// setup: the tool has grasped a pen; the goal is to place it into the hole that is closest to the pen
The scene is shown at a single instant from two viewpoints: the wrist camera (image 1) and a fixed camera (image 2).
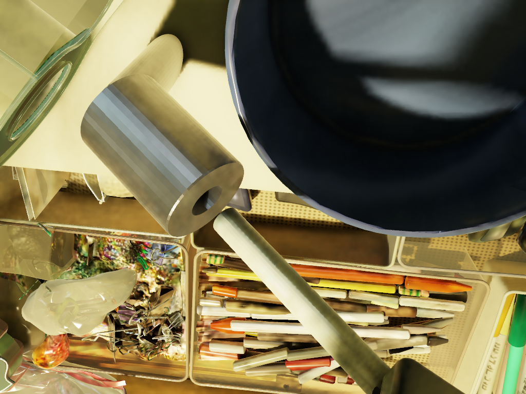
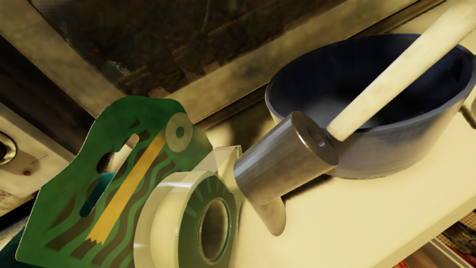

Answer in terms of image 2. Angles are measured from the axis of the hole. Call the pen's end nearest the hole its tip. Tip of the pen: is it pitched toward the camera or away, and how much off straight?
Away, 2°
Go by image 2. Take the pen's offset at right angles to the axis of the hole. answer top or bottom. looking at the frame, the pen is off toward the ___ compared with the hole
bottom
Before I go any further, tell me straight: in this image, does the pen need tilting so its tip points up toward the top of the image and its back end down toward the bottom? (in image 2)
Yes
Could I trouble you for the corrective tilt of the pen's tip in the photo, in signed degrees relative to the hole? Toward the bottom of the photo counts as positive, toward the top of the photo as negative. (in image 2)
-9°
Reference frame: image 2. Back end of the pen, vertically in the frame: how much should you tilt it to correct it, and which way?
9°, down
